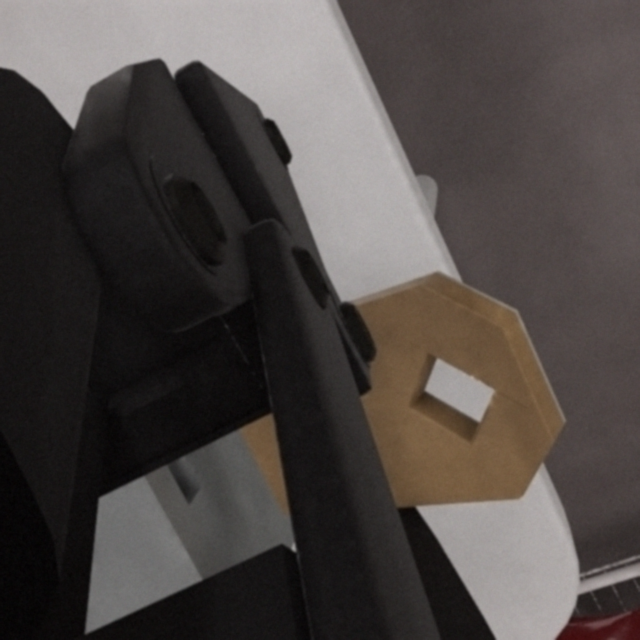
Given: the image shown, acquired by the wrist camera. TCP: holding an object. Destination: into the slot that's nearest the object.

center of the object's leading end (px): [252, 430]
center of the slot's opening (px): [154, 422]
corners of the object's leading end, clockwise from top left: [199, 356], [220, 342], [301, 498], [284, 516]
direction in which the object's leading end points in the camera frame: [-0.71, 0.23, 0.66]
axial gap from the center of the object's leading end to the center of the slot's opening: 21.3 mm
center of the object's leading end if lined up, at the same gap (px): [242, 389]
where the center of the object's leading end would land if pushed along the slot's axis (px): [162, 461]
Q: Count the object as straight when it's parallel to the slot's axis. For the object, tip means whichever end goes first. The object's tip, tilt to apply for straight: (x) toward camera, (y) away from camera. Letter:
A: x
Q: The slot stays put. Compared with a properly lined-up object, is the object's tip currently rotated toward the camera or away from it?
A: The tip is rotated 25° away from the camera.
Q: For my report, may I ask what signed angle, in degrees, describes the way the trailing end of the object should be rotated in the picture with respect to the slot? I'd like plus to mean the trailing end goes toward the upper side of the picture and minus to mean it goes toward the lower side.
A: +5°
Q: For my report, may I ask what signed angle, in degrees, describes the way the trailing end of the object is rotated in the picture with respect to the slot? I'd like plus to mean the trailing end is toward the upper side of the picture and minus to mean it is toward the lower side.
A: -5°
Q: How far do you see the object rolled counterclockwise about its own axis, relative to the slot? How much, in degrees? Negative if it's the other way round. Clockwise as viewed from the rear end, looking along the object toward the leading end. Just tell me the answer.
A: -2
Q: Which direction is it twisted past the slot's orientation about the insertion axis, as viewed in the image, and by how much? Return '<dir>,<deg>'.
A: clockwise,2
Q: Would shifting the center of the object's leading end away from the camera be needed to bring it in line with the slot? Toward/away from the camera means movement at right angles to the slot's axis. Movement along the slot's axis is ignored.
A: yes
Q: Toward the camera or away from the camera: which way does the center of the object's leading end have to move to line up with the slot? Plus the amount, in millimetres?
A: away, 2.0 mm
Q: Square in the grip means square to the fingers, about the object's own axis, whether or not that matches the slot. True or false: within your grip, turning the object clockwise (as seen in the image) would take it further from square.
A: True
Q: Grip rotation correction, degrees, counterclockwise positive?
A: +2°
